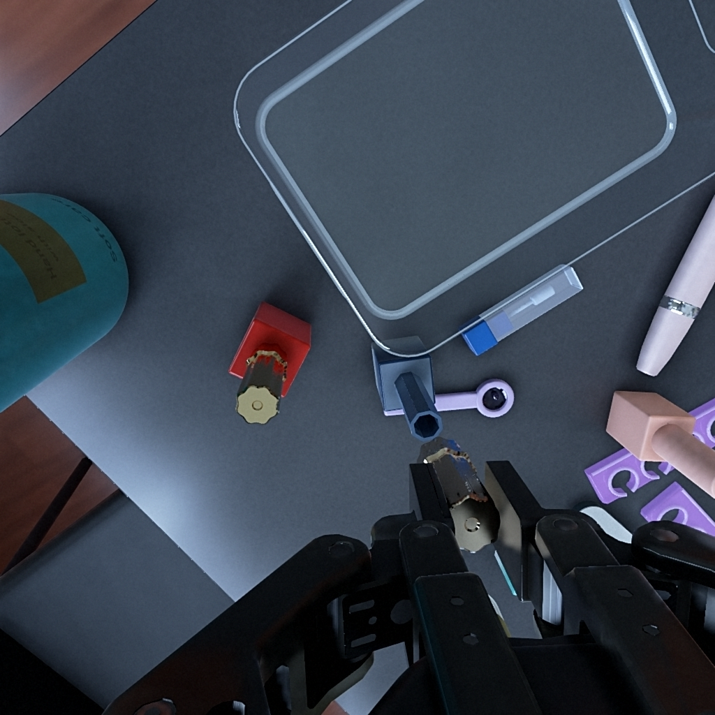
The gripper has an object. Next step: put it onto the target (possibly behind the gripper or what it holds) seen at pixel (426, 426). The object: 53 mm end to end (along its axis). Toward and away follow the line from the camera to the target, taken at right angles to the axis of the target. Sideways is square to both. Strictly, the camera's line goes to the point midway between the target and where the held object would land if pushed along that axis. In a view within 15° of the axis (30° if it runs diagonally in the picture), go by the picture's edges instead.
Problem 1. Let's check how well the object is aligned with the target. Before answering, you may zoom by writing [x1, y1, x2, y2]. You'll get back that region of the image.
[380, 400, 560, 580]
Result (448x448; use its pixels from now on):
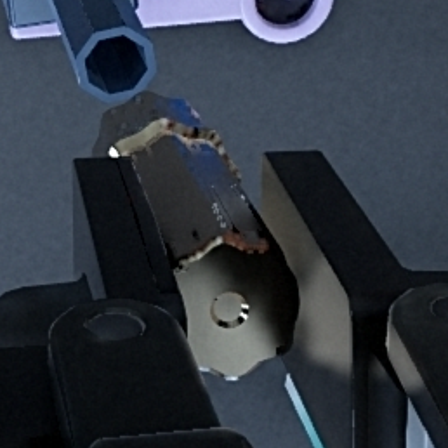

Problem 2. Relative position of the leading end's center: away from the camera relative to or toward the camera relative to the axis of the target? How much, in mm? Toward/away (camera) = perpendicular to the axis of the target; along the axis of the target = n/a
0.2 mm toward

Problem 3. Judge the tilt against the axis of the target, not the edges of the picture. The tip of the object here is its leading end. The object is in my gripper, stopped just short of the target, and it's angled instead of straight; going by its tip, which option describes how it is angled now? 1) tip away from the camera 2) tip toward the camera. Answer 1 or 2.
1

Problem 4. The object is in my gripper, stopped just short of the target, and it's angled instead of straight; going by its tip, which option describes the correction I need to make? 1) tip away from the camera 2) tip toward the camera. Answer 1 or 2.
2

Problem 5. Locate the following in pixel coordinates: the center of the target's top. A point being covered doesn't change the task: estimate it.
(116,64)

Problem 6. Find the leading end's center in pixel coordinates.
(150,148)

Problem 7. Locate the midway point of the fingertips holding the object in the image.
(197,232)

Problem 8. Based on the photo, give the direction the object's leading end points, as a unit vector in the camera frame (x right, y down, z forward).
[-0.01, -0.15, 0.99]

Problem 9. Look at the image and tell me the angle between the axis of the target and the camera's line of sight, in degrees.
26

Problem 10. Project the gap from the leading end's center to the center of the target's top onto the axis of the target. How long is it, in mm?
29.2 mm

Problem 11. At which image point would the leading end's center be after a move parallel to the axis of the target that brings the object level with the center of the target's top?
(113,64)

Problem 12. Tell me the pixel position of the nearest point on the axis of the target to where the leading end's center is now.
(153,148)
